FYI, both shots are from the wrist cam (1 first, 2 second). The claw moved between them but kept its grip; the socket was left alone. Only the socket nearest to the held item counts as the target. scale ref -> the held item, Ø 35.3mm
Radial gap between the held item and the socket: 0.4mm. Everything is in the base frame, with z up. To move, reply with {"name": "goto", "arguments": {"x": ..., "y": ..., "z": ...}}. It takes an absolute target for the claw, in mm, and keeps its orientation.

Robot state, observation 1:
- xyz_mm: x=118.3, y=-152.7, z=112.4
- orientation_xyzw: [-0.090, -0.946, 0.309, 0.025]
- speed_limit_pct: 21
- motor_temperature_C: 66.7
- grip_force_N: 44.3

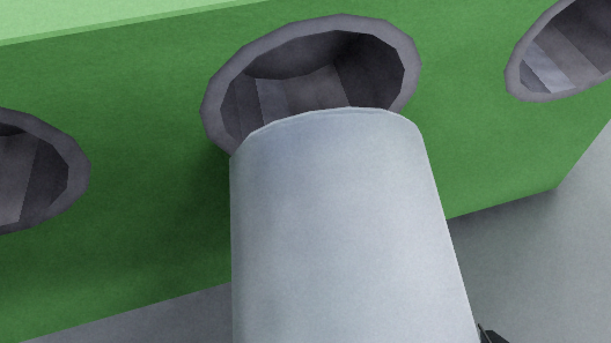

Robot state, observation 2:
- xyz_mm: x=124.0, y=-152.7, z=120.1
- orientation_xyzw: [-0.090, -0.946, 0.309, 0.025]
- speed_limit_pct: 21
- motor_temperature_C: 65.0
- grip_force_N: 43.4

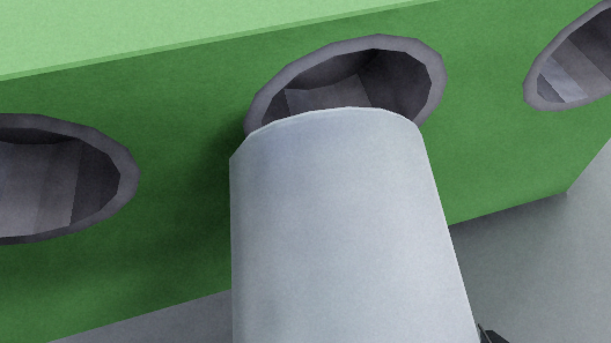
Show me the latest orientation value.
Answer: [-0.090, -0.946, 0.309, 0.025]

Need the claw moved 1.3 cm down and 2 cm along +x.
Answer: {"name": "goto", "arguments": {"x": 144.0, "y": -152.7, "z": 107.1}}
